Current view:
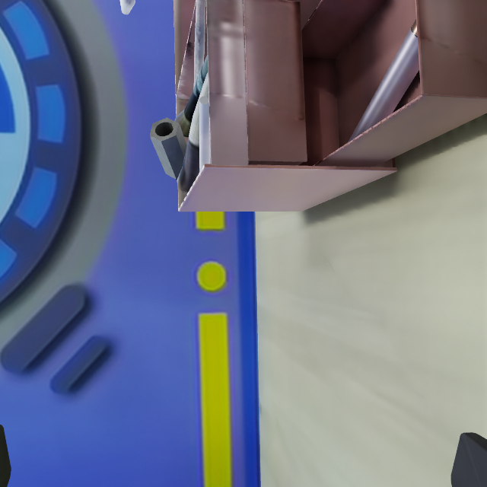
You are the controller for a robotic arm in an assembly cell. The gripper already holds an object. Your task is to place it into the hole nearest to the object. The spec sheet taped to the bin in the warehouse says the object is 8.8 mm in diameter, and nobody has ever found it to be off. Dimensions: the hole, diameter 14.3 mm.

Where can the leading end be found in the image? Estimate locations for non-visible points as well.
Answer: (125, 12)

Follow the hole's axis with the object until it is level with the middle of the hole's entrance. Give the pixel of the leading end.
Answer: (167, 126)

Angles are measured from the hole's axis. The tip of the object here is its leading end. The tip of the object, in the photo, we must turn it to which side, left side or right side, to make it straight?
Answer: right

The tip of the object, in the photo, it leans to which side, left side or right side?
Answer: left

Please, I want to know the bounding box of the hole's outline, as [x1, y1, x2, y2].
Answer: [155, 122, 173, 136]

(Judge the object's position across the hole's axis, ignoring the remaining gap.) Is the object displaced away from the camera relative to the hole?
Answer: Yes

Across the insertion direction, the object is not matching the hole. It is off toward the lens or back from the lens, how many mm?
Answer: Back from the lens, 1.7 mm.

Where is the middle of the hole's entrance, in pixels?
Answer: (164, 129)

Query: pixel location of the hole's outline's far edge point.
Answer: (161, 122)

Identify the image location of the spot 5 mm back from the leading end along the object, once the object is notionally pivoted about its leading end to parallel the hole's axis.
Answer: (122, 4)

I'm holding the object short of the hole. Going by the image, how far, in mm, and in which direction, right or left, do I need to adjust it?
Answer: 3.0 mm, left

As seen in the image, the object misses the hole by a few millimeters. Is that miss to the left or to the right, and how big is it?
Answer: To the right, 3.0 mm

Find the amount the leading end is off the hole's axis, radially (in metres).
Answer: 0.0034 m
